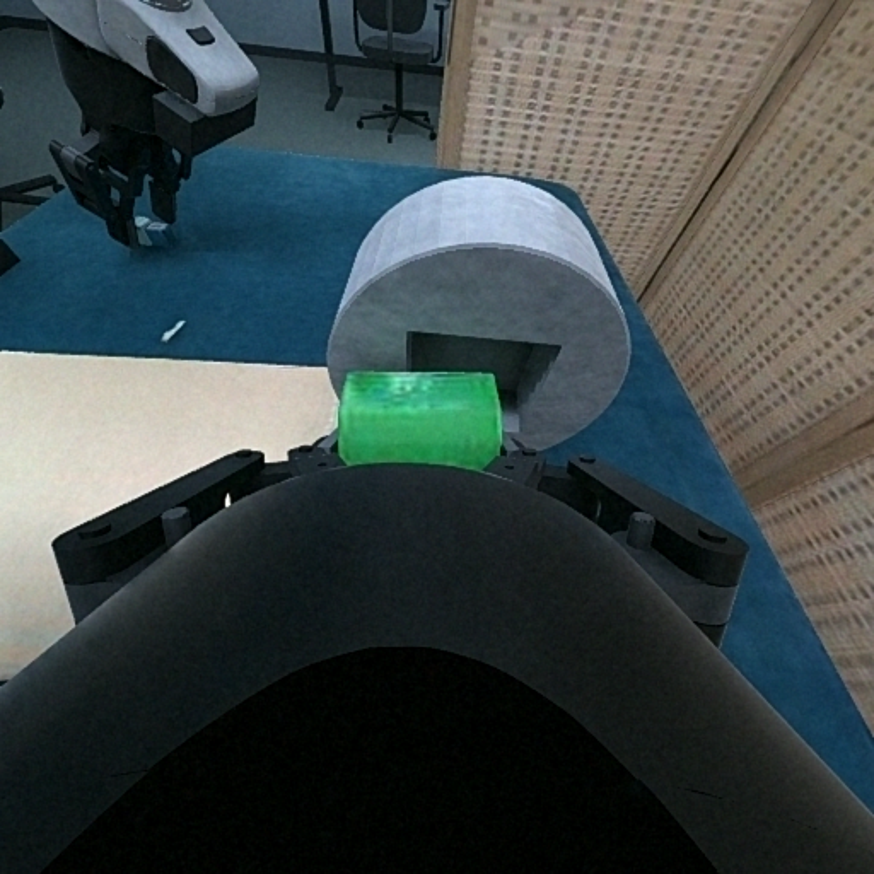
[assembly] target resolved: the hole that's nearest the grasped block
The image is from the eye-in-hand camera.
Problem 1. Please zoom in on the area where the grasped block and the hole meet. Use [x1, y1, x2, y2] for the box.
[220, 130, 720, 630]
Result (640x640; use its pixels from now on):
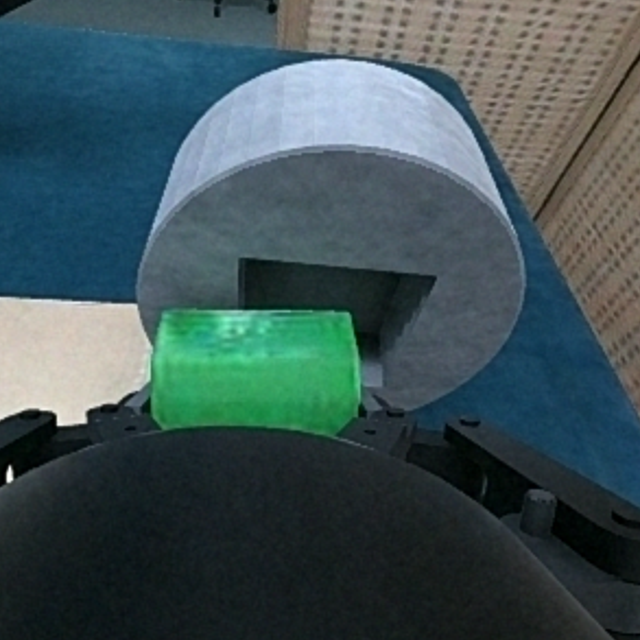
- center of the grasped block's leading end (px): (257, 374)
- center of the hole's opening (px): (323, 332)
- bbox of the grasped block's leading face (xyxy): [162, 308, 350, 426]
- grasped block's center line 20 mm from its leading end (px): (256, 414)
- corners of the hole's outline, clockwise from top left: (238, 256), (438, 276), (384, 387), (236, 375)
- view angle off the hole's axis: 47 degrees
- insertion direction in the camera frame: [0.05, -0.82, 0.57]
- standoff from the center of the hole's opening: 10 mm
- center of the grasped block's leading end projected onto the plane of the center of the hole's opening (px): (259, 354)
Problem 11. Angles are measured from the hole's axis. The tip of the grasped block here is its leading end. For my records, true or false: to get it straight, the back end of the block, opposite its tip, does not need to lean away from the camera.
False
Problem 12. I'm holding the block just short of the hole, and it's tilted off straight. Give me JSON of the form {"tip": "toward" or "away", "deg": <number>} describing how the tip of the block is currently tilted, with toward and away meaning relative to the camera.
{"tip": "away", "deg": 9}
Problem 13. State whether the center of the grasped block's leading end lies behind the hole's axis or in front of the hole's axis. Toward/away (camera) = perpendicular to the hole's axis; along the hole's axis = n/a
behind
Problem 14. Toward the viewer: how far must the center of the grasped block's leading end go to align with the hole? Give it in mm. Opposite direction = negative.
14
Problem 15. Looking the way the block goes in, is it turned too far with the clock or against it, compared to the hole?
Against it
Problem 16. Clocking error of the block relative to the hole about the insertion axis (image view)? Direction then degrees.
CCW 3 deg
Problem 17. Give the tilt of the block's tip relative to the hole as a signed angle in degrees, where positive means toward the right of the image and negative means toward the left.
-4°
